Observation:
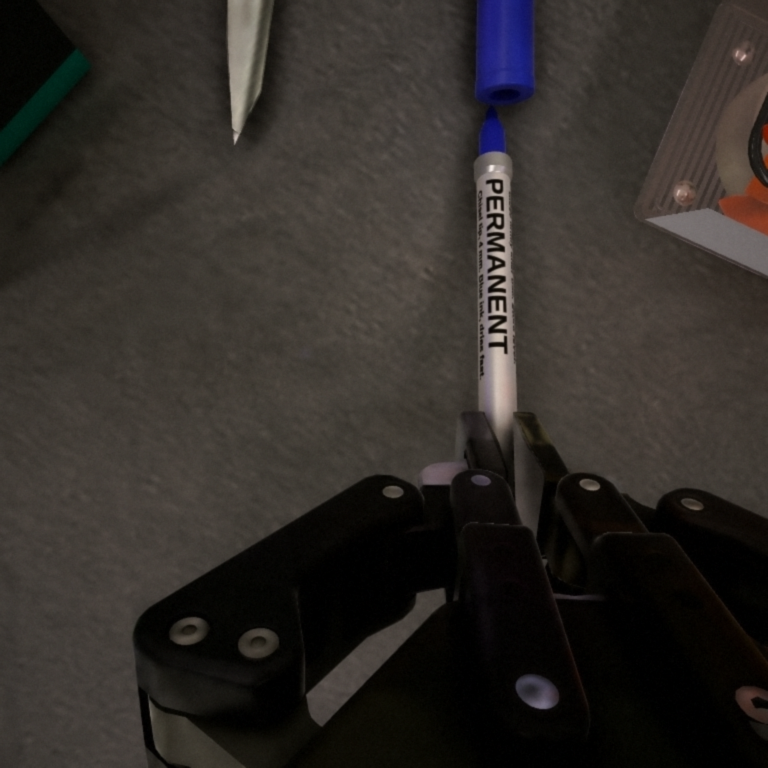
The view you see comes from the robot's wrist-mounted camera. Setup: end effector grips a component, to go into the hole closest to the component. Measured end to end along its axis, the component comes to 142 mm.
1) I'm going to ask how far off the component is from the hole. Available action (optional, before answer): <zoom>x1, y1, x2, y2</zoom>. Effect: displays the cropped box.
<zoom>430, 10, 590, 170</zoom>
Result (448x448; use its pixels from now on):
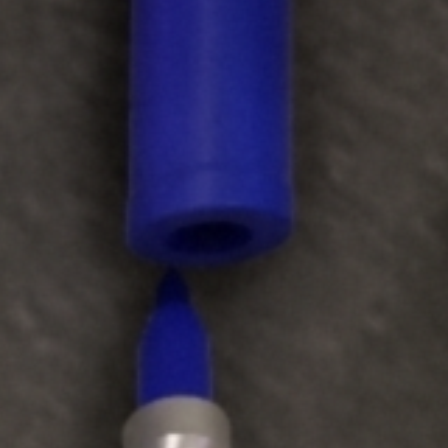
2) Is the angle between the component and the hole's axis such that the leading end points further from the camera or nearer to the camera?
Further
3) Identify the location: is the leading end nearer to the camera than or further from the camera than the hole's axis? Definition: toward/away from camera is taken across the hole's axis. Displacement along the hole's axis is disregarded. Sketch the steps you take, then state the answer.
Leading end at (172, 272), hole at (209, 238)
Gap along the axis ≈ 2.1 mm
Pushed straight in, it lands at (172, 253)
Its miss has a component of 12.6 px further from the camera
Scale that way ≈ 3.12 px/mm
Offset = 12.6 / 3.12 = 4.0 mm
Answer: Further
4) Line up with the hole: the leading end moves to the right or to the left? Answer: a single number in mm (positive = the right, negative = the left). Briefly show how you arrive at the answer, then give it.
Leading end at (172, 272), hole at (209, 238)
Gap along the axis ≈ 2.1 mm
Pushed straight in, it lands at (172, 253)
Its miss has a component of 36.8 px to the left
Scale that way ≈ 8.67 px/mm
Offset = 36.8 / 8.67 = 4.2 mm
Answer: +4.2
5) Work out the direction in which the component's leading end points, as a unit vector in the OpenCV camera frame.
[0.04, -0.95, 0.32]
